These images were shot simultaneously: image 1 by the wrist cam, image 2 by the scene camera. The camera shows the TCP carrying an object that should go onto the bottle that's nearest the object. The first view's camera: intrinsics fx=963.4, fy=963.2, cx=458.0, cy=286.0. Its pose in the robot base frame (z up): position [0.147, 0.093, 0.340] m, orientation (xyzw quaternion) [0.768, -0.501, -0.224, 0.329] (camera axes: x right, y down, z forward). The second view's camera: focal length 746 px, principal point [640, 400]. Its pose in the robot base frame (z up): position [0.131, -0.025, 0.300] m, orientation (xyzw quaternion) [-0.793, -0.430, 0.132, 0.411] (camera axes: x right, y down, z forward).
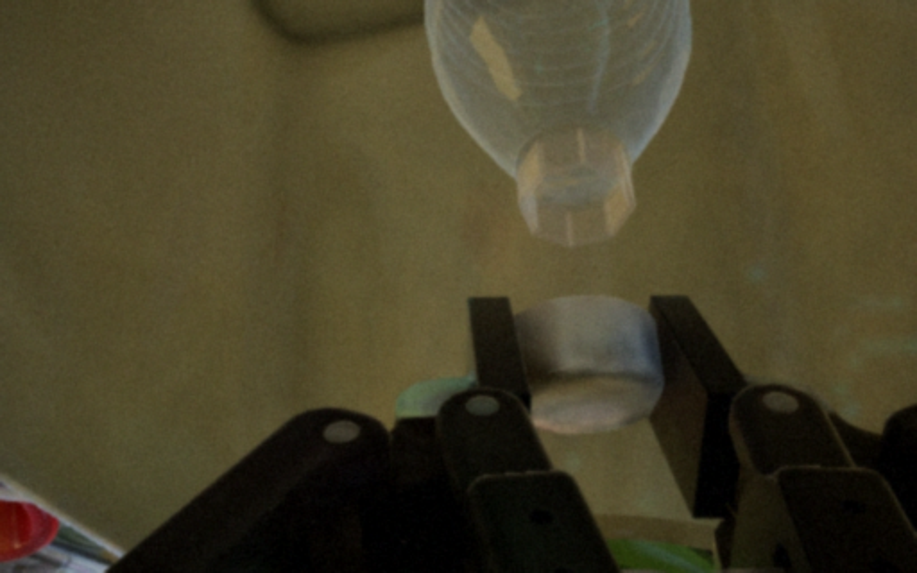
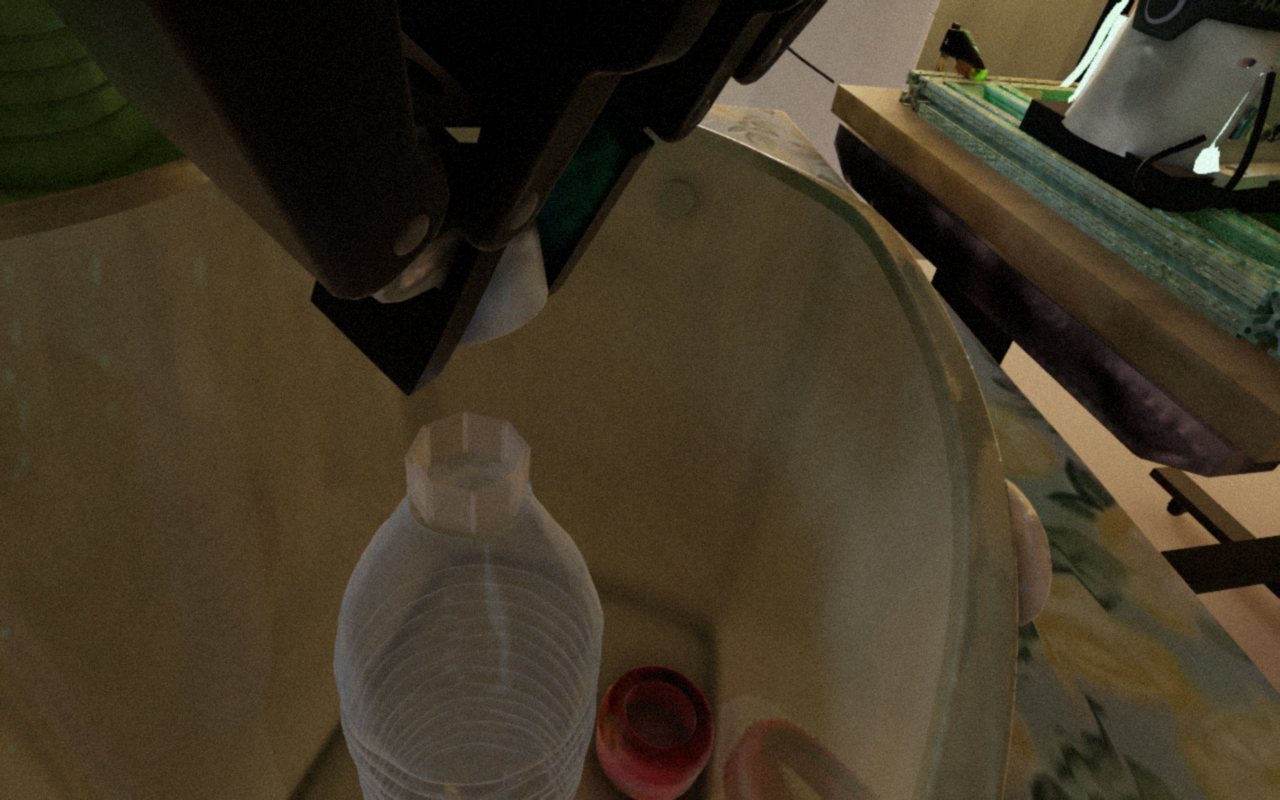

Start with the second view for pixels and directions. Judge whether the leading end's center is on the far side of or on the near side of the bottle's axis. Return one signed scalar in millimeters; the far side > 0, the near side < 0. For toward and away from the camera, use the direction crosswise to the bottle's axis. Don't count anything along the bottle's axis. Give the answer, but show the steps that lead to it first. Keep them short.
The second view: leading end at [464, 307], bottle at [469, 451]
The first view: leading end at [577, 332], bottle at [576, 206]
Let g be the gap along the axis, d the offset away from the second view's camera, and s the offset to the right in the second view
s ≈ -0.8 mm
In the second view it looks 23.9 mm out along the axis: 0.72 g + 0.69 d = 23.9
In the first view it looks -2.2 mm across the axis (right is positive): -0.86 d - 0.5 s = -2.2
Solving: g = 30.3 mm, d = 3.0 mm
So: 3.0

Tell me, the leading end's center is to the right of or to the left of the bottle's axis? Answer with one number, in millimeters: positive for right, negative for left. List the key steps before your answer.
Leading end at [464, 307], bottle at [469, 451]
Gap along the axis ≈ 30.3 mm
Pushed straight on, it lands at [464, 440]
Its miss has a component of 4.4 px left
Scale that way ≈ 5.38 px/mm
Offset = 4.4 / 5.38 = 0.8 mm
So: -0.8

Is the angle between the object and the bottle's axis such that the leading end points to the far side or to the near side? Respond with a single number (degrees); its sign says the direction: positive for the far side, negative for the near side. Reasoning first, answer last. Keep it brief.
Leading end at [464, 307]
10 mm back along its center line: [451, 252]
If it were straight, that would be at [463, 254]
The difference has a component of 3.4 px to the far side
At about 3.14 px/mm, that's 3.4 / 3.14 = 1.1 mm
Its back end leans asin(1.1 / 10) = 6° that way, so its leading end points to the near side
So: -6

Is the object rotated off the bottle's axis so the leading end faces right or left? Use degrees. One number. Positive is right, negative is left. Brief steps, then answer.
Leading end at [464, 307]
10 mm back along its center line: [451, 252]
If it were straight, that would be at [463, 254]
The difference has a component of 12.2 px left
At about 6.49 px/mm, that's 12.2 / 6.49 = 1.9 mm
Its back end leans asin(1.9 / 10) = 11° that way, so its leading end points right
So: 11
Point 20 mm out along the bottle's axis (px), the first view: [584, 279]
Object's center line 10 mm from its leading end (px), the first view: [582, 383]
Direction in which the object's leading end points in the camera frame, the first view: [-0.02, -0.86, 0.51]
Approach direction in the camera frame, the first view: [0.01, -0.73, 0.68]
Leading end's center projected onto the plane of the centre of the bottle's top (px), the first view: [566, 215]
